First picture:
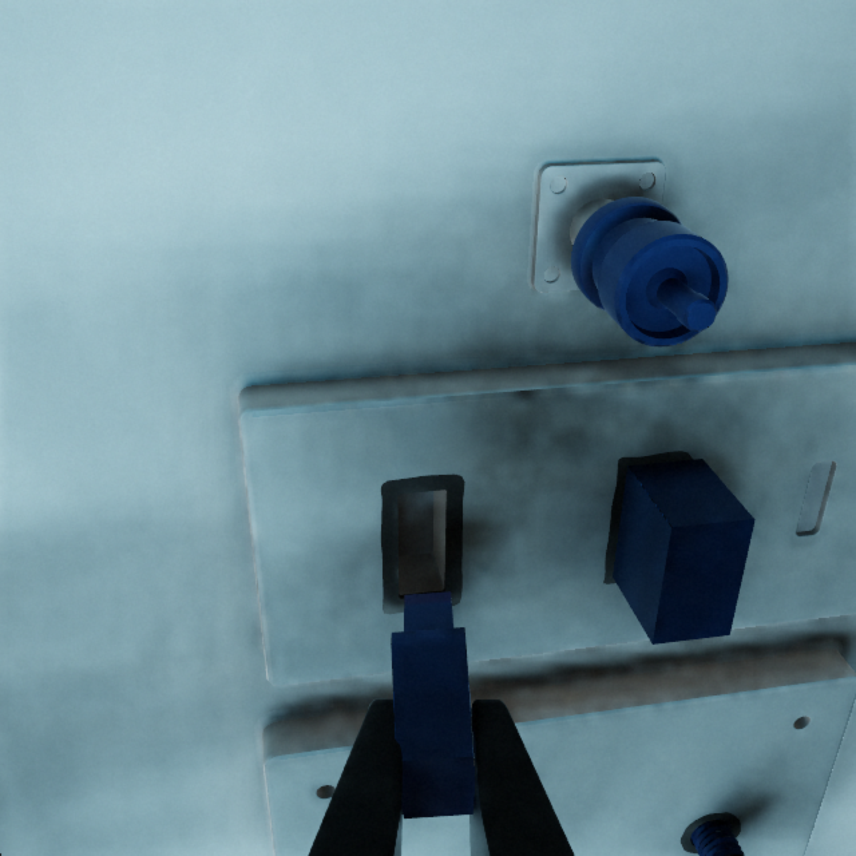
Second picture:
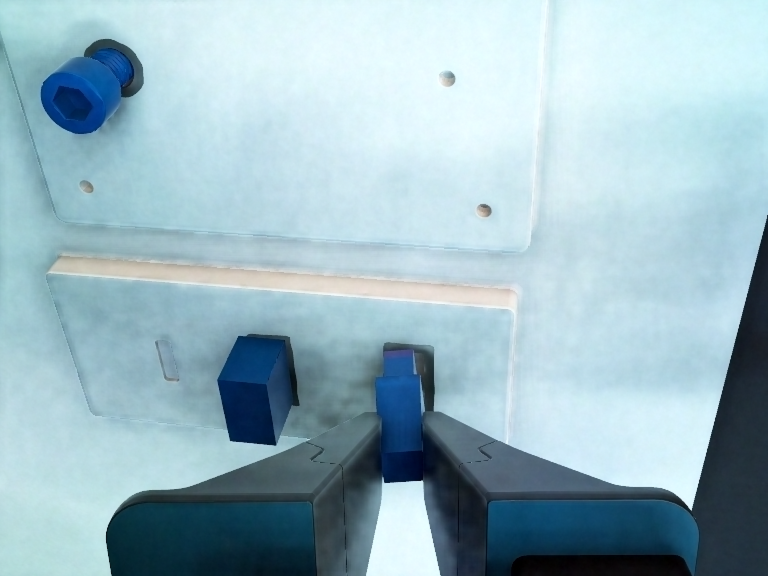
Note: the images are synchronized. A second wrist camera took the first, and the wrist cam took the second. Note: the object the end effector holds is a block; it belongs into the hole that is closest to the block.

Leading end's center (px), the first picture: (432, 644)
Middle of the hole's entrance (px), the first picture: (422, 545)
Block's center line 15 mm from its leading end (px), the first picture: (435, 720)
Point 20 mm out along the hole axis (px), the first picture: (449, 636)
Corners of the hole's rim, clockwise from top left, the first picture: (397, 493), (447, 488), (446, 594), (398, 599)
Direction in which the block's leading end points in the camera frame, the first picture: [-0.02, -0.45, 0.89]
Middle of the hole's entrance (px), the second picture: (409, 381)
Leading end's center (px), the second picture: (403, 379)
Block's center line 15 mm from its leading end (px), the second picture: (403, 427)
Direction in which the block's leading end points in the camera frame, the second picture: [0.02, -0.63, 0.78]
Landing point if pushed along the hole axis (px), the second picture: (409, 350)
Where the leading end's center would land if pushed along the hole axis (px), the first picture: (420, 599)
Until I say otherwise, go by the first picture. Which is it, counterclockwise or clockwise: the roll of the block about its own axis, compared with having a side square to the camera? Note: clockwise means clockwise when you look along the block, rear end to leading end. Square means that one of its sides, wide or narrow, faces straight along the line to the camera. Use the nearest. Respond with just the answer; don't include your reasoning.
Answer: Counterclockwise
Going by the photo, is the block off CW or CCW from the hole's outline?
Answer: It's off 4° CCW.
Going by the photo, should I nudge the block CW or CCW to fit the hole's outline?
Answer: Nudge it 4° CW.
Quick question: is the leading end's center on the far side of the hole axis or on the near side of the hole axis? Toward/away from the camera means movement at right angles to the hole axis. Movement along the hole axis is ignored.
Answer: Far side
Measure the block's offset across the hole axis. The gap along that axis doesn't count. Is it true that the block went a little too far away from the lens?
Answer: Yes
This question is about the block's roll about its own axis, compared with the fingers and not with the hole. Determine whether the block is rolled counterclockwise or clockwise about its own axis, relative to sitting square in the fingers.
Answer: Counterclockwise
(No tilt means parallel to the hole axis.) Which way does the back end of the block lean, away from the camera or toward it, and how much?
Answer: Toward the camera, 4 degrees.
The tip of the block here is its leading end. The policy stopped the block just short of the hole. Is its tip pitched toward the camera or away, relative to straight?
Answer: Its tip is pitched away from the camera.
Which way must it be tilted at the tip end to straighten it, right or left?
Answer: left
